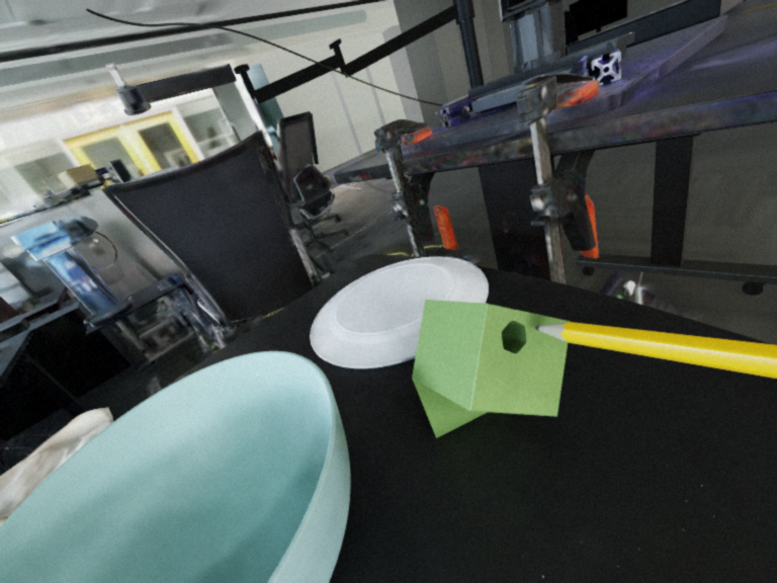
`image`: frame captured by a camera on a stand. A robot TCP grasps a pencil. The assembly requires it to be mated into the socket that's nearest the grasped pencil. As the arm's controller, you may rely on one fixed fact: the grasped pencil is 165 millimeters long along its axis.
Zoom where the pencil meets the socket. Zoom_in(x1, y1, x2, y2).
zoom_in(460, 260, 610, 410)
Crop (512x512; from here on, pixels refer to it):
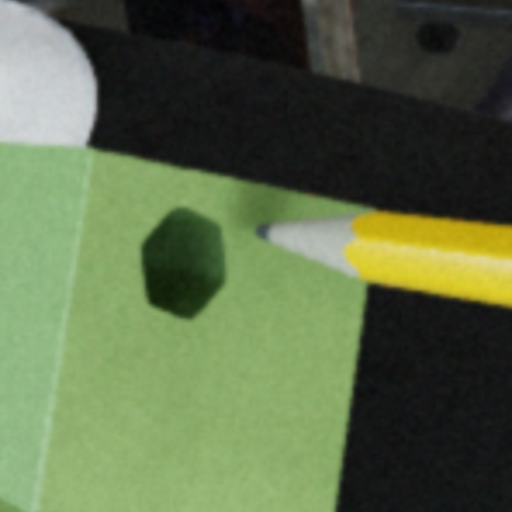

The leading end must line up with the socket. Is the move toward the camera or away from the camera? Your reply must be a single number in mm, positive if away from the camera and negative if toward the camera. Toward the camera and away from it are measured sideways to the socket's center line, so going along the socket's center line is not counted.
-6.4

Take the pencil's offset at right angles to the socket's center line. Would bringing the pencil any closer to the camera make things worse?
No
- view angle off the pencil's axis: 51 degrees
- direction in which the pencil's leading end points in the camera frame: [-0.44, -0.02, 0.90]
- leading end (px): (258, 230)

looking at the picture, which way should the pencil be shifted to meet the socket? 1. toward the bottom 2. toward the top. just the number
1

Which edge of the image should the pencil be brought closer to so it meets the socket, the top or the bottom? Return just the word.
bottom

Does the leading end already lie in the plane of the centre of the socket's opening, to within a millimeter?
no
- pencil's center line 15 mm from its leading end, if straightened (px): (367, 245)
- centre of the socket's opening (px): (184, 263)
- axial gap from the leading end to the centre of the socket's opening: 4.3 mm
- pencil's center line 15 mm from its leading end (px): (375, 247)
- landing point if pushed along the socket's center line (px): (231, 226)

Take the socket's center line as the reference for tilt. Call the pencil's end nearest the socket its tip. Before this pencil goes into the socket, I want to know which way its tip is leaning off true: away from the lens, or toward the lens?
Toward the lens

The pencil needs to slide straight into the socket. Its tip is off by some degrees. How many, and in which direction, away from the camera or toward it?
5 degrees, toward the camera.
